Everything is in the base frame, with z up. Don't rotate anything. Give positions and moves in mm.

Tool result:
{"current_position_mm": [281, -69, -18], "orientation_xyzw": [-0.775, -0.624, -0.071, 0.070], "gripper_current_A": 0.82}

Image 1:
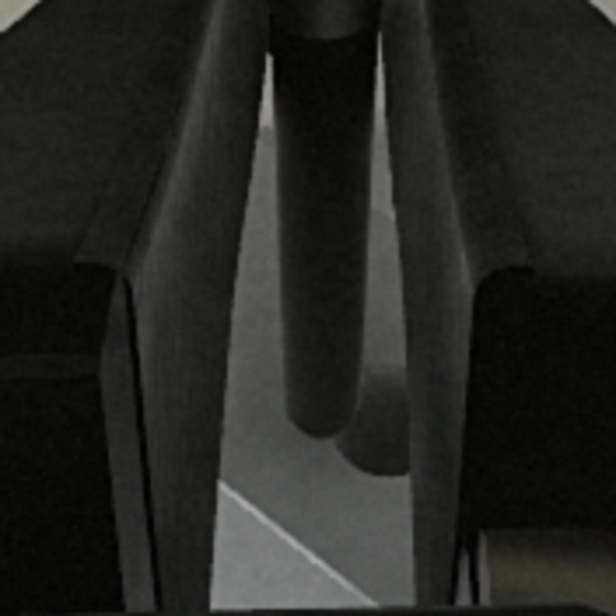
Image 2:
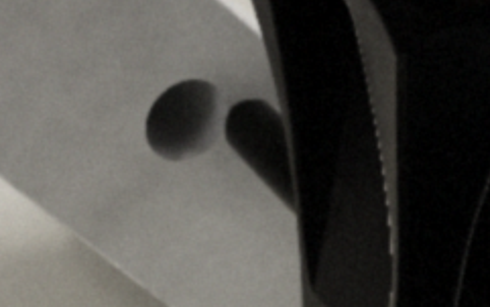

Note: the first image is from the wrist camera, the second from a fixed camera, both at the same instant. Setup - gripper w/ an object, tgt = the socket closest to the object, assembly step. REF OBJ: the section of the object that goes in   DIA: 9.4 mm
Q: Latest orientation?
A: [-0.775, -0.624, -0.071, 0.070]

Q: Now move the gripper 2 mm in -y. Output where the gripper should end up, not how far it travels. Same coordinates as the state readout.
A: [281, -71, -18]
